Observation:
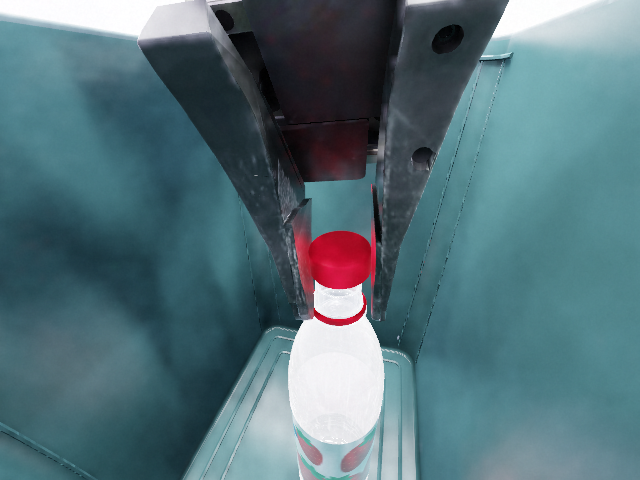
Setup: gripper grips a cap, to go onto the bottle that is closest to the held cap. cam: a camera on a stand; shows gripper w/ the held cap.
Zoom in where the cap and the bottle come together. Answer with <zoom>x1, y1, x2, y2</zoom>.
<zoom>280, 210, 380, 310</zoom>
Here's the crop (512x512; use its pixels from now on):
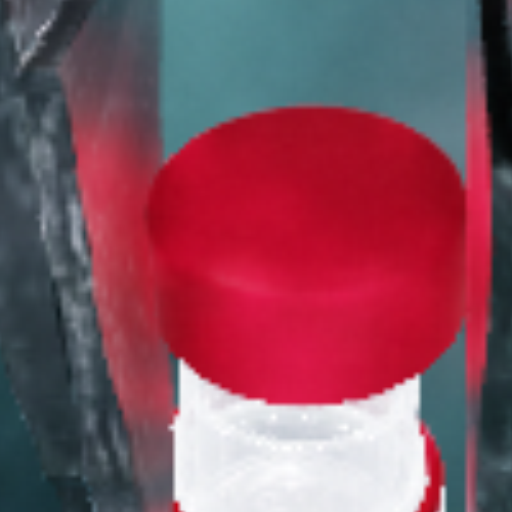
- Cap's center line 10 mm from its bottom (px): [305, 217]
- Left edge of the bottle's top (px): [177, 363]
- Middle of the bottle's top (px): [298, 368]

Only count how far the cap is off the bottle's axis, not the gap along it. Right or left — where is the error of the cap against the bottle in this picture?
Right

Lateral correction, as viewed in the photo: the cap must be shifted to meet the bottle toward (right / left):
Left
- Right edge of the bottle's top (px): [420, 373]
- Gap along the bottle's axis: 7.7 mm
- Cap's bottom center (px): [309, 293]

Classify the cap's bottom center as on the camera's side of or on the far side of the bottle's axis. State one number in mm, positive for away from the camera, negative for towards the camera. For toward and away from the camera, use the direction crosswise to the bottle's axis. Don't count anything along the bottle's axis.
2.5

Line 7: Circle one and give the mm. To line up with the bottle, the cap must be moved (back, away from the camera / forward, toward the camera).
Forward, toward the camera, 2.5 mm

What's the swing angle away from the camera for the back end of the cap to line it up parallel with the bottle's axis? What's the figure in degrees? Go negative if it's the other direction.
5.8

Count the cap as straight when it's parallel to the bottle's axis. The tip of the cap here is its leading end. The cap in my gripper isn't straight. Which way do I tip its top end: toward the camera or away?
Away from the camera.
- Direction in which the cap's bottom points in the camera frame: [0.08, 0.81, 0.59]
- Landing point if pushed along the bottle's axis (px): [307, 353]

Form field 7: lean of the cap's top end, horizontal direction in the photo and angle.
Left, 3.6°
